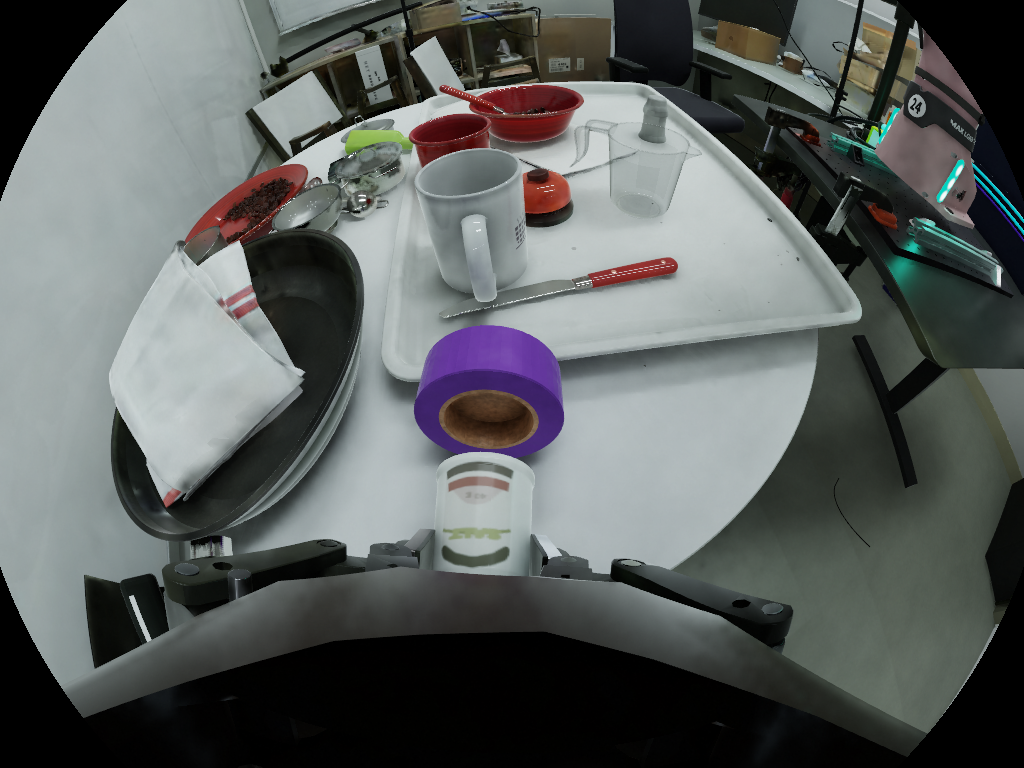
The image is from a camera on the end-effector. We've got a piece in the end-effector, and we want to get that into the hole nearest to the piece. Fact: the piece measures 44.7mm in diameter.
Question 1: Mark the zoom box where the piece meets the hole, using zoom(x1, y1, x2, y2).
zoom(350, 280, 710, 640)
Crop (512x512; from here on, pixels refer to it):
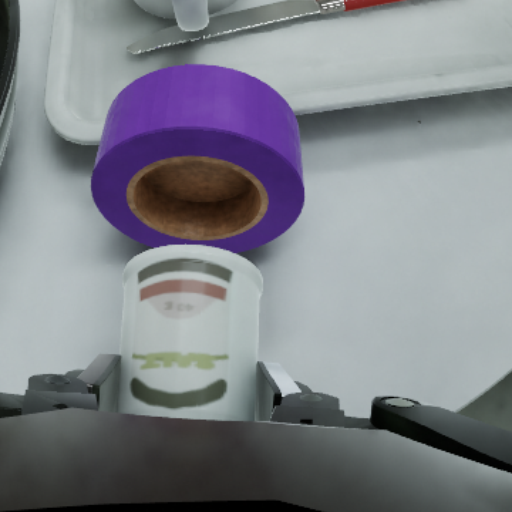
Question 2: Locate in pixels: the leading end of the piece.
(192, 280)
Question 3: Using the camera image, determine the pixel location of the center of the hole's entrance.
(196, 202)
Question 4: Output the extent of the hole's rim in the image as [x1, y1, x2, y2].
[133, 160, 261, 236]
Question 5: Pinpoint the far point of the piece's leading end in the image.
(190, 309)
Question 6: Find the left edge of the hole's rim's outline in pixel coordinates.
(133, 197)
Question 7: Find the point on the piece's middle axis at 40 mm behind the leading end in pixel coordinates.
(186, 400)
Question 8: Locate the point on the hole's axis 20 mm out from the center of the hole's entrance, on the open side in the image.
(193, 248)
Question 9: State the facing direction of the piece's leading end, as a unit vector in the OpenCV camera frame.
[0.01, -0.73, 0.68]
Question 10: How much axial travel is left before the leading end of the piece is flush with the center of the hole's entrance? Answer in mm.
38 mm
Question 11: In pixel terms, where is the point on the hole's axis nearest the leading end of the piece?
(190, 293)
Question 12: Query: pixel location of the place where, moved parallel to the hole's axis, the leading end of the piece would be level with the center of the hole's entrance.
(199, 186)
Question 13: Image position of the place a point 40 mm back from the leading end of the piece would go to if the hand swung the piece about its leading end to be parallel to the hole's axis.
(185, 401)
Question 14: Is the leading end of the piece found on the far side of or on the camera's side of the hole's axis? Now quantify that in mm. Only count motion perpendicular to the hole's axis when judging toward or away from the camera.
camera's side, 10 mm
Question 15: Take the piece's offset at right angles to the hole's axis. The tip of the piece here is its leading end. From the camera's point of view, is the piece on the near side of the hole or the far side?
The near side.
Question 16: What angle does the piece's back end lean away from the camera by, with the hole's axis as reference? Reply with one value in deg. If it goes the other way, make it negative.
-1
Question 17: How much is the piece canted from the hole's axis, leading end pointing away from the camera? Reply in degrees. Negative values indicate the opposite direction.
1
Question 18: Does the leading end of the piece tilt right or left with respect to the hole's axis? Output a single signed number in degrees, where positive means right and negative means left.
0
